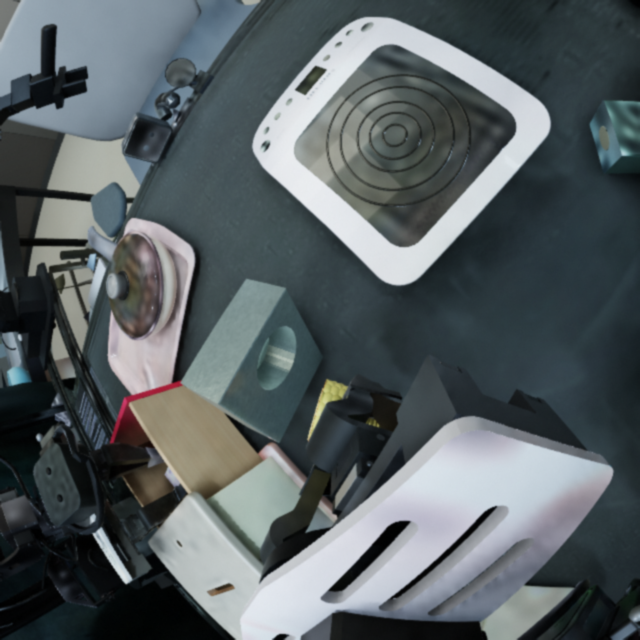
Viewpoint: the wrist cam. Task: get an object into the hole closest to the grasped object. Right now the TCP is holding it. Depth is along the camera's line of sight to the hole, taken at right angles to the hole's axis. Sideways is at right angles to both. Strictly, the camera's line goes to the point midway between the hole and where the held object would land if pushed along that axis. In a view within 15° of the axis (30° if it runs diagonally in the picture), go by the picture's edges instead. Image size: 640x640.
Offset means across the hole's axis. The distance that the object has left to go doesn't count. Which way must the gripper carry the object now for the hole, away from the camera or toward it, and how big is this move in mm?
Away from the camera, 13.6 mm.
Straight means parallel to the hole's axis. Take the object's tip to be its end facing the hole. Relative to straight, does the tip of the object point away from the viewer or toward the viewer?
toward
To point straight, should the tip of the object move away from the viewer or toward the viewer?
away
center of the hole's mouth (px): (278, 358)
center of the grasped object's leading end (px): (315, 414)
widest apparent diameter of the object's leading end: 73 px
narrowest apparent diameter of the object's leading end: 1 px
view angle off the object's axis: 89°
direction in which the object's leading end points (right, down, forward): [-0.96, -0.26, 0.08]
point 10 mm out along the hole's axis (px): (291, 363)
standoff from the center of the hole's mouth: 40.4 mm
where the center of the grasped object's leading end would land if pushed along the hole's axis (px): (253, 387)
